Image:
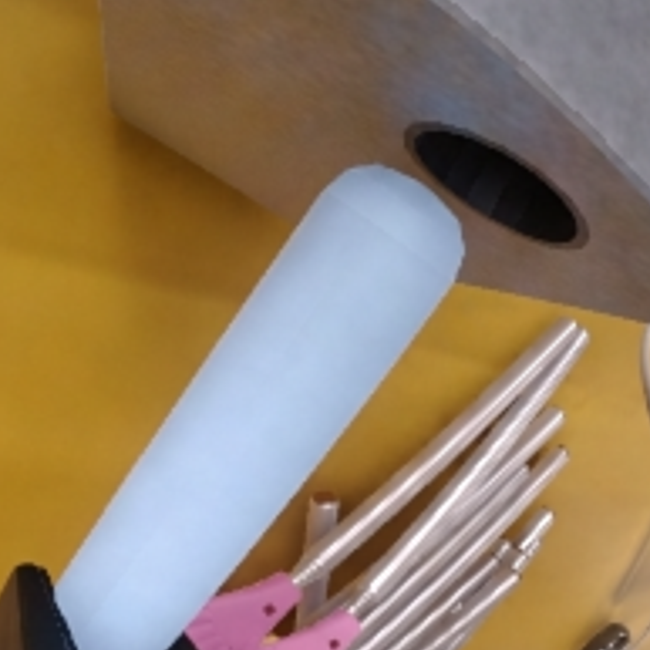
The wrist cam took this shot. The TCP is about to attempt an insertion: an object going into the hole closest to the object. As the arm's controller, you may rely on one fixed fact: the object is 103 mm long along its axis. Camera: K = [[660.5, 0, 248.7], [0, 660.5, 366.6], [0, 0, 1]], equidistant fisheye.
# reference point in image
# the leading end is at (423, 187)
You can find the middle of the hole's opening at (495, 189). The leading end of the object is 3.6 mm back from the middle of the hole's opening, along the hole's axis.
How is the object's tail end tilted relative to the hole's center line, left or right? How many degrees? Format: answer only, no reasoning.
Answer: left, 5°
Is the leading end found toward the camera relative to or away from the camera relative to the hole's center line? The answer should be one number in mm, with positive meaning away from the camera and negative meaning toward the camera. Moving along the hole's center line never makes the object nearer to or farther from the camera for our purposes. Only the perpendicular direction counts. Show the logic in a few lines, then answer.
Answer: Leading end at (423, 187), hole at (495, 189)
Gap along the axis ≈ 3.6 mm
Pushed straight in, it lands at (443, 153)
Its miss has a component of 4.4 px toward the camera
Scale that way ≈ 3.87 px/mm
Offset = 4.4 / 3.87 = 1.1 mm
Answer: -1.1
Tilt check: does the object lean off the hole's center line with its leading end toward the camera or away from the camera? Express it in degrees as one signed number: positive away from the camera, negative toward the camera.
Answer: -9
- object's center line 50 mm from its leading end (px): (120, 605)
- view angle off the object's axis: 82°
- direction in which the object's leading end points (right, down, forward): [0.56, -0.79, -0.24]
